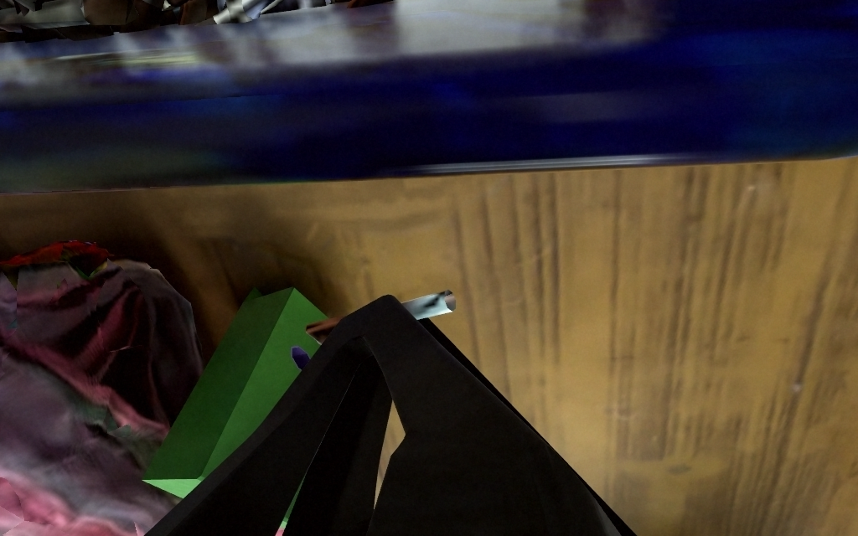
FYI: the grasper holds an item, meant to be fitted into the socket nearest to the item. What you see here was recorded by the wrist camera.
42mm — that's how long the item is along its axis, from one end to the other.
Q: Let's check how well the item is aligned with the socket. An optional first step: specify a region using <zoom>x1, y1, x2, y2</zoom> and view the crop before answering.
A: <zoom>250, 290, 350, 390</zoom>
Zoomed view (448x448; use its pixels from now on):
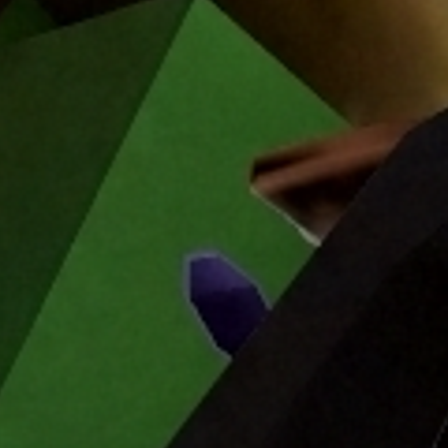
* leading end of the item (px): (272, 210)
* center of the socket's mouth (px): (236, 315)
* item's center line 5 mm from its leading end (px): (335, 194)
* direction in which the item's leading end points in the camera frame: [-0.83, 0.25, 0.50]
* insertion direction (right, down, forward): [-0.82, 0.24, 0.52]
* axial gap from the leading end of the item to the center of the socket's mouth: 7.7 mm
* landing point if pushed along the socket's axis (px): (181, 231)
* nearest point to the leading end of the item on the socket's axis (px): (327, 296)
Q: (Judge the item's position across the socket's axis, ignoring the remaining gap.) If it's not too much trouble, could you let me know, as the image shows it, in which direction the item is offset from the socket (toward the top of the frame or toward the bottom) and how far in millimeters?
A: Toward the top of the frame, 5.5 mm
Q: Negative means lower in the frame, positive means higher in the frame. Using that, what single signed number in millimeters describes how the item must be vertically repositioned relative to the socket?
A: -5.5 mm
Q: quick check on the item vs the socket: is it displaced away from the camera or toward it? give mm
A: toward the camera, 3.0 mm
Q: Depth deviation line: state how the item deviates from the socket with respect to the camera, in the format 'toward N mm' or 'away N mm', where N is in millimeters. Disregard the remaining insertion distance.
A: toward 3.0 mm
